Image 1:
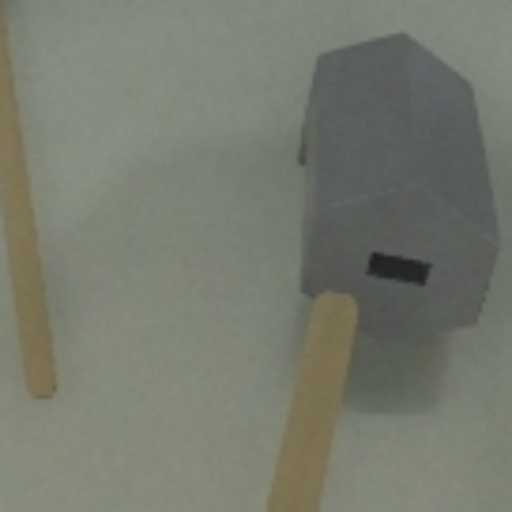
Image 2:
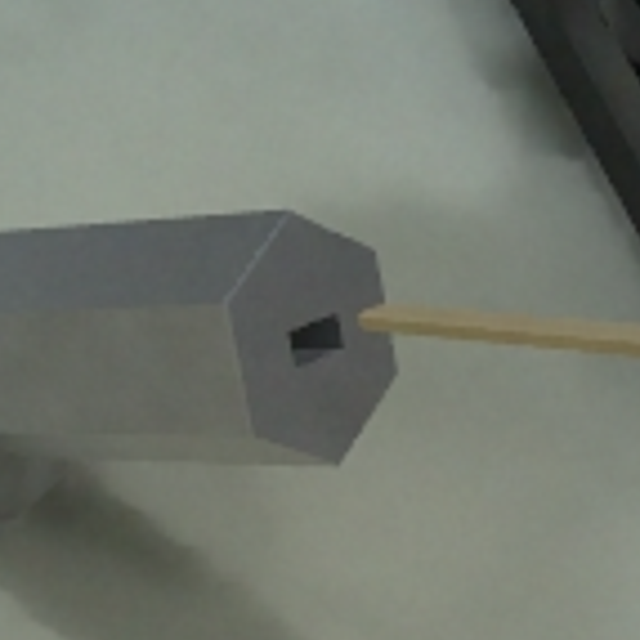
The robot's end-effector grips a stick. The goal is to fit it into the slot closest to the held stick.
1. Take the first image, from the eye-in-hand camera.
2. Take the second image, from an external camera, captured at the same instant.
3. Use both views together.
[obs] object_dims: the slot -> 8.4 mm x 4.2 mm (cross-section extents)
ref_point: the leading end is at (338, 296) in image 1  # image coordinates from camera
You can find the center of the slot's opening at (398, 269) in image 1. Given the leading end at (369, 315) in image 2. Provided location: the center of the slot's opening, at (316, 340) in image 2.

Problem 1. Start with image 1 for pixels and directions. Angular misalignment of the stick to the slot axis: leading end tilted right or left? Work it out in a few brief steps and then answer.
Leading end at (338, 296)
30 mm back along its center line: (304, 456)
If it were straight, that would be at (334, 450)
The difference has a component of 31.1 px left
At about 9.05 px/mm, that's 31.1 / 9.05 = 3.4 mm
Its tail end leans asin(3.4 / 30) = 7° that way, so its leading end points right
Answer: Right

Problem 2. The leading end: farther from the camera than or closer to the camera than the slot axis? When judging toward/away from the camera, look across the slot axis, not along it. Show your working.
Image 1: leading end at (338, 296), slot at (398, 269)
Image 2: leading end at (369, 315), slot at (316, 340)
Let g be the gap along the axis, d the offset away from image 1's camera, and s the offset to the right in image 1
s ≈ -7.9 mm
In image 1 it looks 3.8 mm out along the axis: 0.56 g + 0.82 d + 0.03 s = 3.8
In image 2 it looks -2.4 mm across the axis (down is positive): 0.91 d - 0.42 s = -2.4
Solving: g = 16.4 mm, d = -6.3 mm
Answer: Closer

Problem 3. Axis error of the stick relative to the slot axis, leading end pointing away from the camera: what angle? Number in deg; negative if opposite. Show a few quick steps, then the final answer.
If it were straight, the stick would be seen about 36° from end-on
It's seen about 39° from end-on
Its tail end leans 39 - 36 = 3° farther from the camera, so its leading end points closer to the camera
Answer: -3
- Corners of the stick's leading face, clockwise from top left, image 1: (320, 288), (357, 297), (356, 305), (319, 296)
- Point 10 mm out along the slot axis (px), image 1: (400, 309)
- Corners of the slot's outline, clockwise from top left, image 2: (288, 331), (337, 312), (344, 348), (295, 368)
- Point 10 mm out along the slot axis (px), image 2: (385, 338)
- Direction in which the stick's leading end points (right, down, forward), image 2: [-0.68, -0.14, 0.72]
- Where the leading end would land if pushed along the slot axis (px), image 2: (254, 319)
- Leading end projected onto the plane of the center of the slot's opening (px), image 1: (339, 230)

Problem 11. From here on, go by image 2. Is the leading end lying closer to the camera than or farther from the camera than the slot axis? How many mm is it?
Closer, 9.8 mm

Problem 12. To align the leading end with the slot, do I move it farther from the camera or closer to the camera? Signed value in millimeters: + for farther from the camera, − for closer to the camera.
9.8
